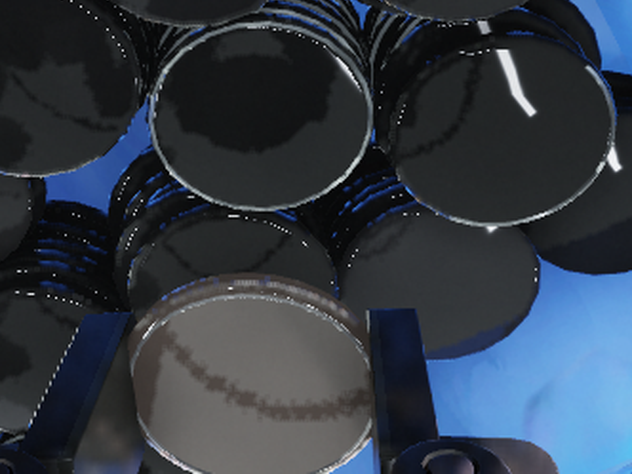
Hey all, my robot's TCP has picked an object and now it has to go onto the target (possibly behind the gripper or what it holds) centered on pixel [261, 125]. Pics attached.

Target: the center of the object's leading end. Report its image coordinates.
(253, 376)

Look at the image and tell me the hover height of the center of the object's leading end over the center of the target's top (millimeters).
36.2 mm

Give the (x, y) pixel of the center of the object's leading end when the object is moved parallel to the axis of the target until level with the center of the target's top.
(251, 214)

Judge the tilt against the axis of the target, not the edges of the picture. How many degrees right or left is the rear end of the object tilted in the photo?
4° left.

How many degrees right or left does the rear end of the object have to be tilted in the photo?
4° right.

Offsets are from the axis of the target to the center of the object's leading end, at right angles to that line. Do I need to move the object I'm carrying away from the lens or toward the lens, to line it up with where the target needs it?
I need to move it toward the lens.

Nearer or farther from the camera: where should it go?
nearer
